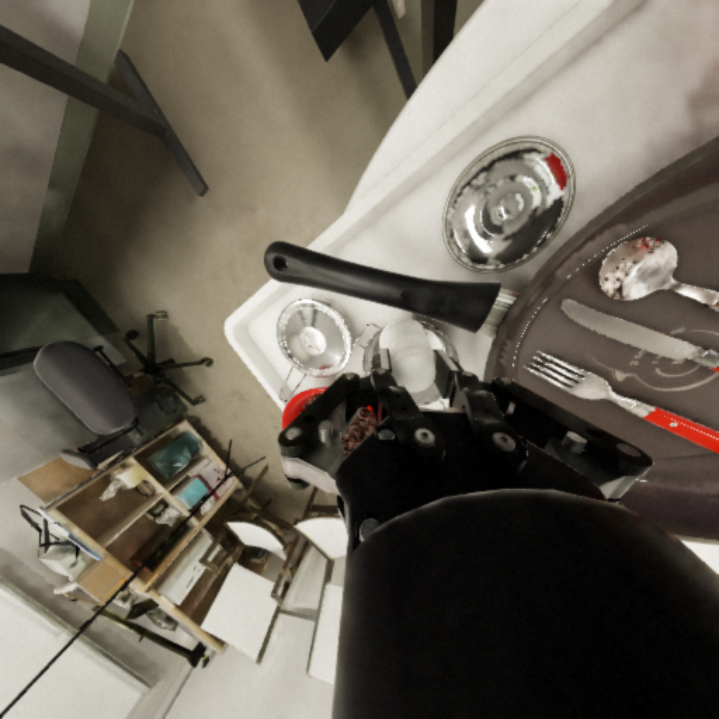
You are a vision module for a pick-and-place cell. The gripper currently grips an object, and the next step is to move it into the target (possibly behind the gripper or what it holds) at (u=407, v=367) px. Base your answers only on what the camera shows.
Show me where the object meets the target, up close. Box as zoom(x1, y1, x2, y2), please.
zoom(280, 190, 540, 450)
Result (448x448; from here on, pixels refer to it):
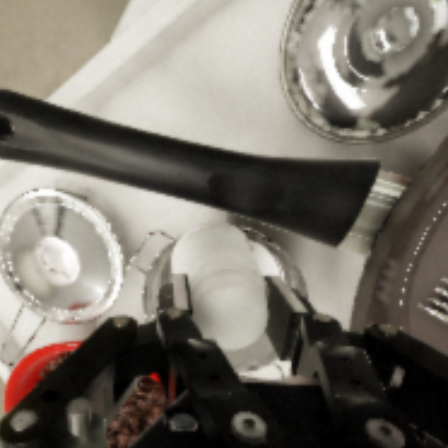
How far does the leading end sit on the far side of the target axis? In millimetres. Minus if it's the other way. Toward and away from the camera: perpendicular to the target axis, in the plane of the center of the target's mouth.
-30.1
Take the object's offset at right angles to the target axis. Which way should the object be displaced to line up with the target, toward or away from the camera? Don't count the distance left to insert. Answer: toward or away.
away
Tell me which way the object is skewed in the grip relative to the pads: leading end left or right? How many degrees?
1° right
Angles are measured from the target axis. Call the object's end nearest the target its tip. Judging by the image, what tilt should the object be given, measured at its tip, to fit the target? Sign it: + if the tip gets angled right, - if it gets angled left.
13°
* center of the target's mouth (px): (219, 307)
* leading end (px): (211, 261)
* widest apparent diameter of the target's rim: 161 px
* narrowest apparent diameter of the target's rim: 142 px
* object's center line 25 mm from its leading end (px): (217, 278)
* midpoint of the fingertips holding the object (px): (221, 293)
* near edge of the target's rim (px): (238, 231)
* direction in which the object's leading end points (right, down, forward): [0.07, -0.43, 0.90]
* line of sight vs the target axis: 26°
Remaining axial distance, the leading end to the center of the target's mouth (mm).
Unclear at this size: about 0 to 20 mm. A closer look would settle it.
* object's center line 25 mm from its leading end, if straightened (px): (206, 277)
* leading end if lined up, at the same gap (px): (218, 311)
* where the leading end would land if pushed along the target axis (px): (213, 257)
